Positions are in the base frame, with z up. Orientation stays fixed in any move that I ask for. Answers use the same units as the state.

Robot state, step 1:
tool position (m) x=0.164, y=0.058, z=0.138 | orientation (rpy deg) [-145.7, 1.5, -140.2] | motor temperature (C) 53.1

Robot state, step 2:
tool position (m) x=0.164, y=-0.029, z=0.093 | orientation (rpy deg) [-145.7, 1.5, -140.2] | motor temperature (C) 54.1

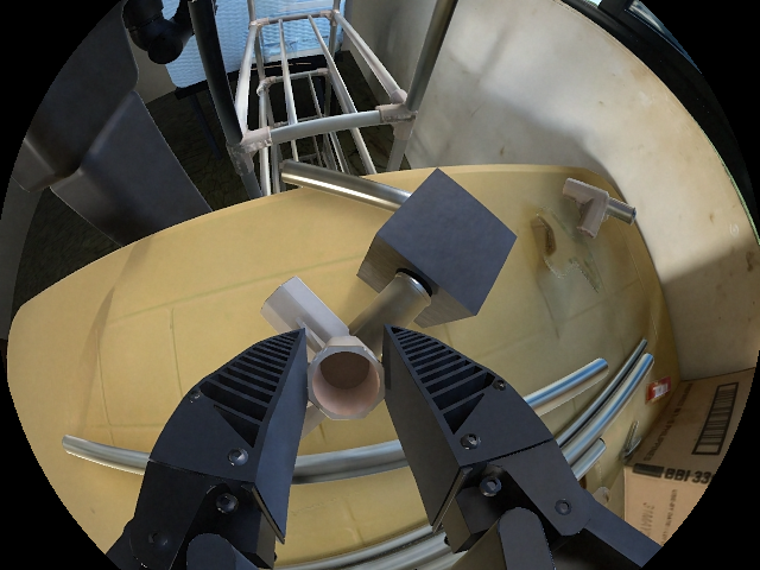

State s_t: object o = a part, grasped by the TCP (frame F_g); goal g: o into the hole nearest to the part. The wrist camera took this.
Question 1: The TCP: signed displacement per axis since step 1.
x=0.000, y=-0.087, z=-0.045
